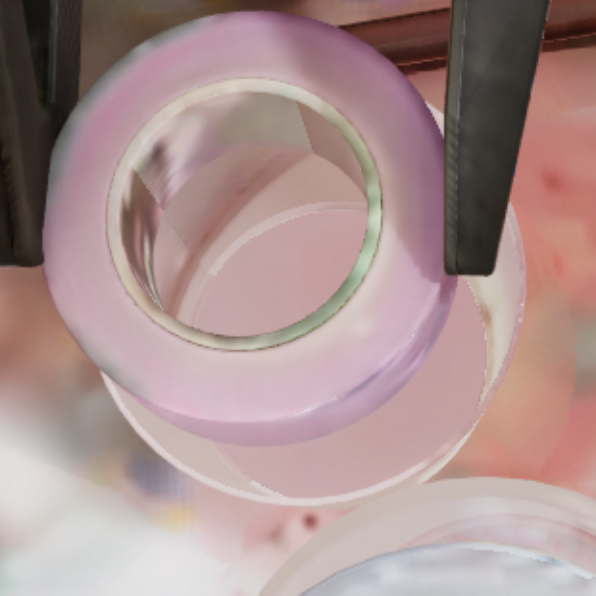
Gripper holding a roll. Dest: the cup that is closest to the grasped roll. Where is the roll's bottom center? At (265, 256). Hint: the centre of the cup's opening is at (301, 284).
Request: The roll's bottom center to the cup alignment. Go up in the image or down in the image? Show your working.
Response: Bottom at (265, 256), cup at (301, 284)
Gap along the axis ≈ 24.0 mm
Pushed straight in, it lands at (288, 298)
Its miss has a component of 13.9 px down in the image
Scale that way ≈ 7.97 px/mm
Offset = 13.9 / 7.97 = 1.7 mm
=> up
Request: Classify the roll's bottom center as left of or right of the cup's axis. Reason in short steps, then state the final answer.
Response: Bottom at (265, 256), cup at (301, 284)
Gap along the axis ≈ 24.0 mm
Pushed straight in, it lands at (288, 298)
Its miss has a component of 12.5 px left
Scale that way ≈ 8.04 px/mm
Offset = 12.5 / 8.04 = 1.6 mm
=> left
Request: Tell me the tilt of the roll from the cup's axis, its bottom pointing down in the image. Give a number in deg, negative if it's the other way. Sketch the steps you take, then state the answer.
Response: Bottom at (265, 256)
10 mm back along its center line: (252, 231)
If it were straight, that would be at (253, 234)
The difference has a component of 3.2 px up in the image
At about 9.43 px/mm, that's 3.2 / 9.43 = 0.3 mm
Its back end leans asin(0.3 / 10) = 2° that way, so its bottom points down in the image
=> +2
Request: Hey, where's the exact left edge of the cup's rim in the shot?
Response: (89, 290)
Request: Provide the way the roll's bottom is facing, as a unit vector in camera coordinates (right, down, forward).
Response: [0.15, 0.12, 0.98]
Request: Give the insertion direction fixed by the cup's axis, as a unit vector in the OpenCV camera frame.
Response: [0.13, 0.09, 0.99]
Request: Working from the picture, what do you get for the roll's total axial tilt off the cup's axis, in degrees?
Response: 2 degrees
